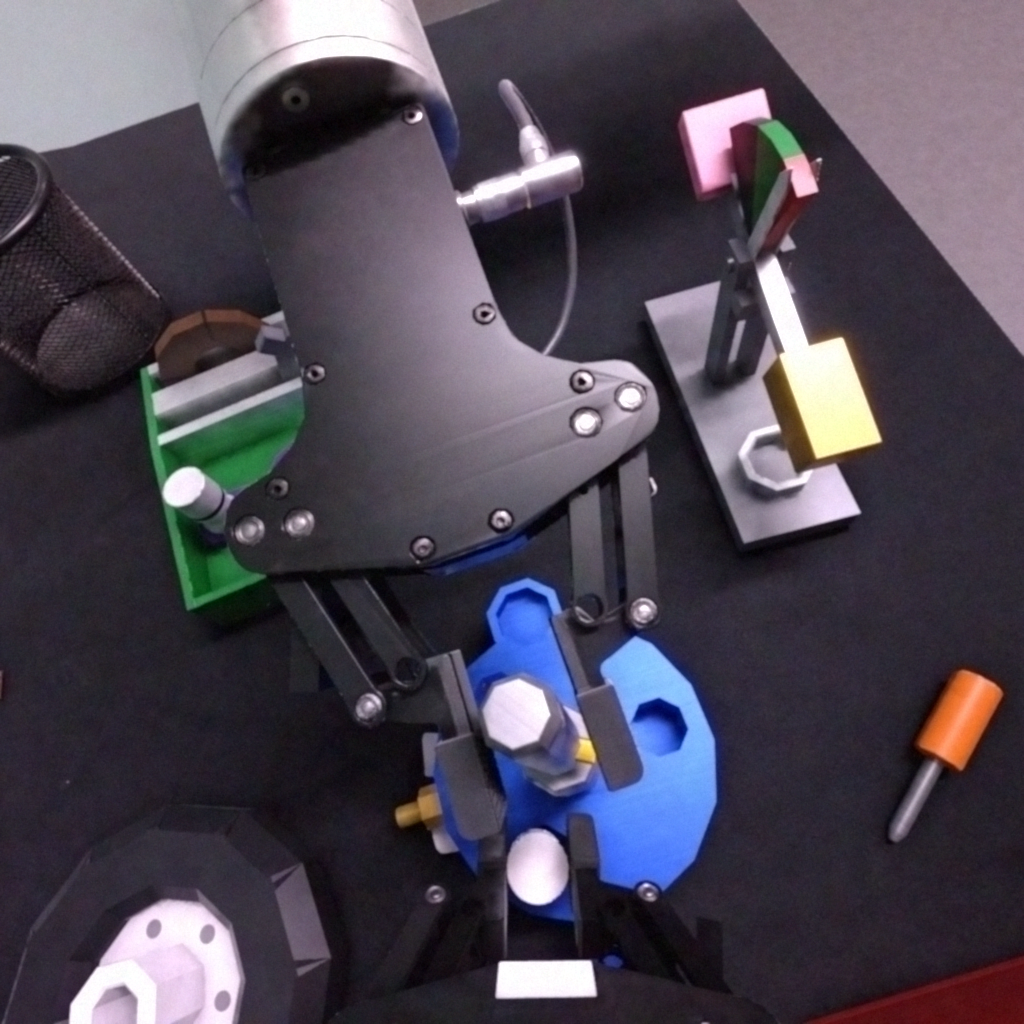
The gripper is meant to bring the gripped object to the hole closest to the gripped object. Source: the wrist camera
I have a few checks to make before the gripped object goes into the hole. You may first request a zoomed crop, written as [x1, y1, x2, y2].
[480, 790, 600, 910]
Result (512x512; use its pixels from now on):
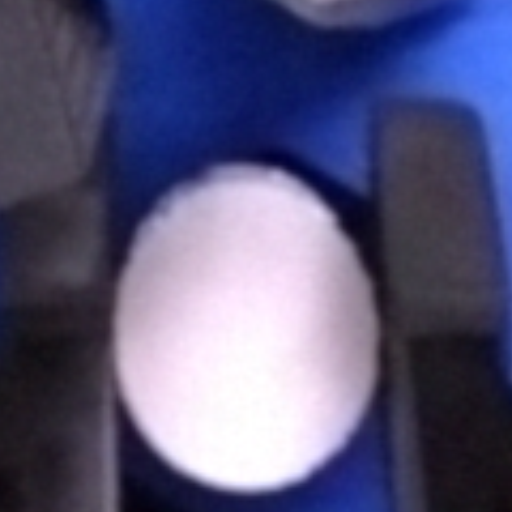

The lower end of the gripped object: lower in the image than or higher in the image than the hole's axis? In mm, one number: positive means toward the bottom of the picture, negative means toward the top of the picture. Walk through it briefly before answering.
Leading end at (241, 295), hole at (271, 287)
Gap along the axis ≈ 2.9 mm
Pushed straight in, it lands at (245, 291)
Its miss has a component of 4.4 px toward the bottom of the picture
Scale that way ≈ 14.49 px/mm
Offset = 4.4 / 14.49 = 0.3 mm
Final answer: +0.3

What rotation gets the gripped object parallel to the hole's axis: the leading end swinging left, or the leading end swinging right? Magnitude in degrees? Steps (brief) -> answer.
Leading end at (241, 295)
30 mm back along its center line: (245, 331)
If it were straight, that would be at (187, 333)
The difference has a component of 57.8 px right
At about 14.7 px/mm, that's 57.8 / 14.7 = 3.9 mm
Its rear end leans asin(3.9 / 30) = 7° that way, so its leading end points left
Final answer: 7° right
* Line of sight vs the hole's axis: 8°
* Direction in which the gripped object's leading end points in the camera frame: [0.03, 0.42, 0.91]
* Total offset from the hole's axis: 2.1 mm
